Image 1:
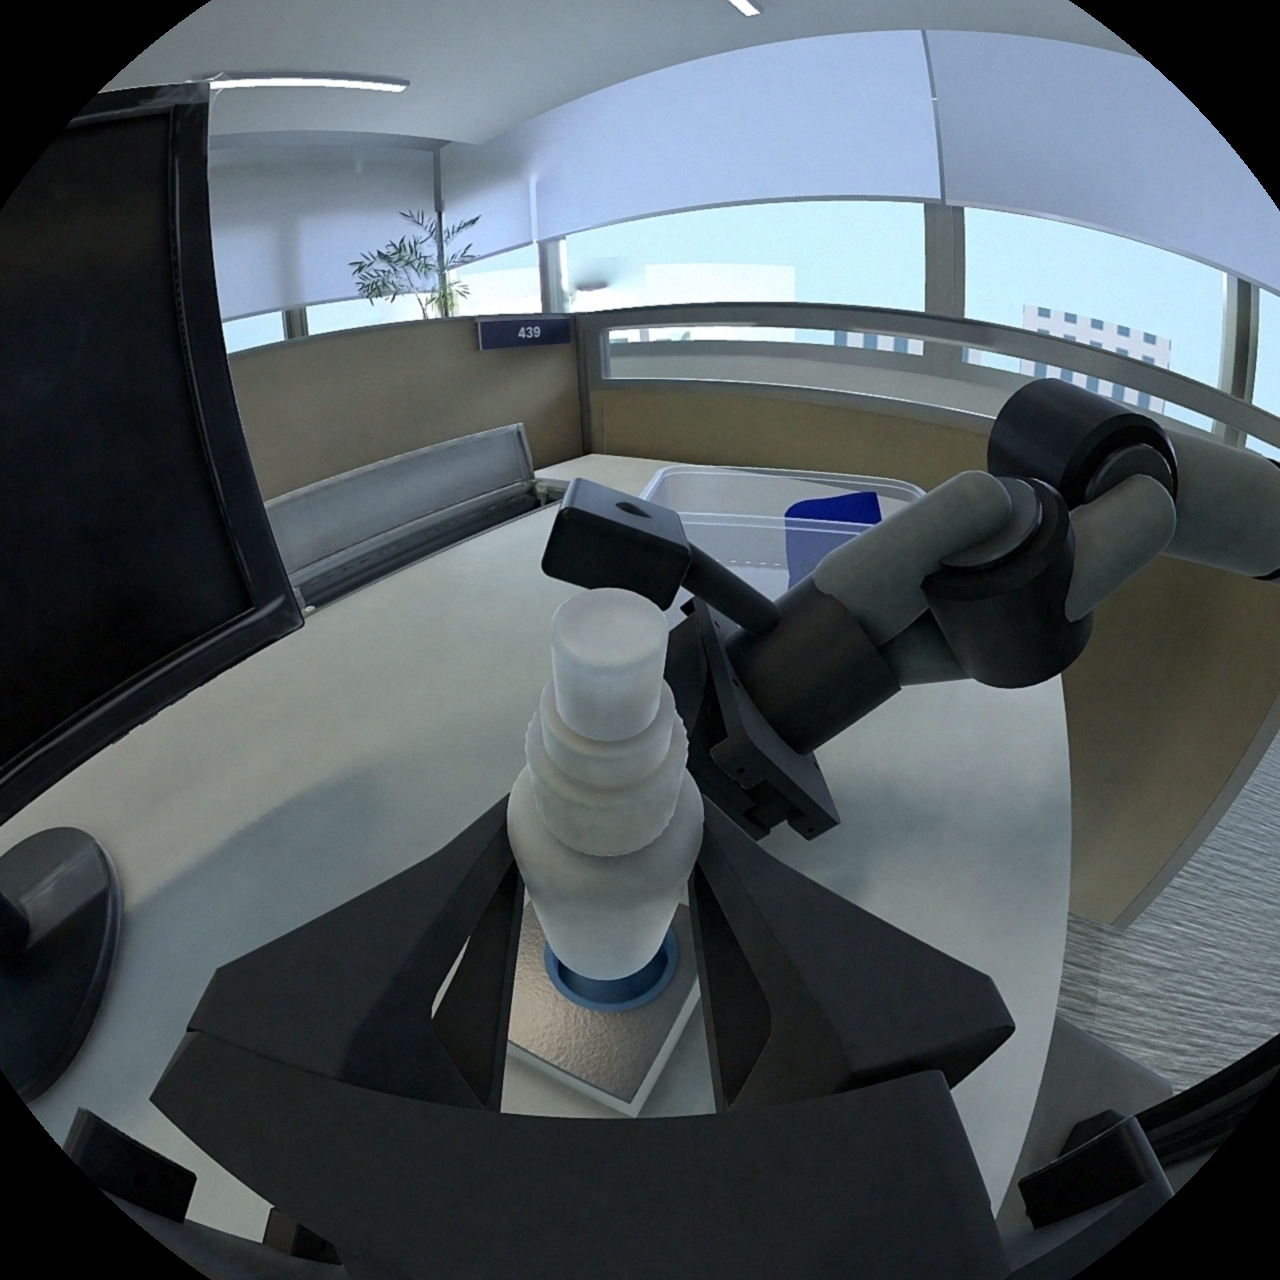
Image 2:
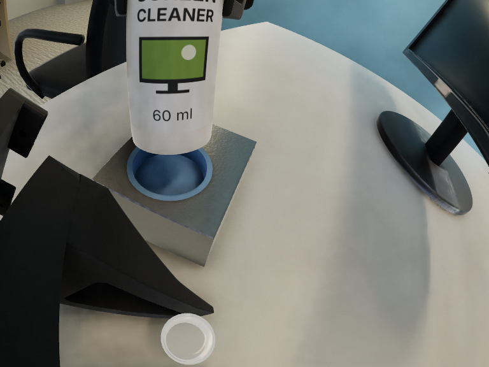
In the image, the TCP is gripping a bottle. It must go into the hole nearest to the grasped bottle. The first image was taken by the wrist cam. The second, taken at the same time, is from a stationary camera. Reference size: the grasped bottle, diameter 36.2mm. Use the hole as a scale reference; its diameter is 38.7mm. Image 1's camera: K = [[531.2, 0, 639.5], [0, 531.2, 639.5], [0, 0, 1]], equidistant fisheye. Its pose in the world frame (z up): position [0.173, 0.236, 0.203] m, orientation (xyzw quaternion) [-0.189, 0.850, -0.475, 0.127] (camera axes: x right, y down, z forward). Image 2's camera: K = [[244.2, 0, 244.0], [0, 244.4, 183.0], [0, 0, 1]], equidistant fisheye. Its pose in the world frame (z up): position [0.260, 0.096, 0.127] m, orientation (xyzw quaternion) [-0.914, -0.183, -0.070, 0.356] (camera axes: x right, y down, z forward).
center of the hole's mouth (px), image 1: (610, 951)
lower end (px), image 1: (604, 925)
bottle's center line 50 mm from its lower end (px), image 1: (605, 866)
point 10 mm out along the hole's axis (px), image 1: (607, 938)
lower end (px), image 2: (171, 134)
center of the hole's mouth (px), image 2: (169, 164)
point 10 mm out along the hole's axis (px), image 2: (170, 150)
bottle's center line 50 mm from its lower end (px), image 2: (174, 20)
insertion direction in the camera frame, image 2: [-0.26, 0.62, 0.74]
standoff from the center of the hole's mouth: 19.6 mm
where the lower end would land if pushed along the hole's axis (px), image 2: (170, 164)
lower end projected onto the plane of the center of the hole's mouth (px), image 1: (609, 951)
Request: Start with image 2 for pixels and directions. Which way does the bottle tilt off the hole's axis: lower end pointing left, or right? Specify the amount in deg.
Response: right, 5°
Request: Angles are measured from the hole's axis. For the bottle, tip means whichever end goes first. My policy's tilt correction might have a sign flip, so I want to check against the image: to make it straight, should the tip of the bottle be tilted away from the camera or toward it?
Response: The tip should be tilted away from the camera.
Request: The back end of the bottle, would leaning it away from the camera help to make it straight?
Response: No
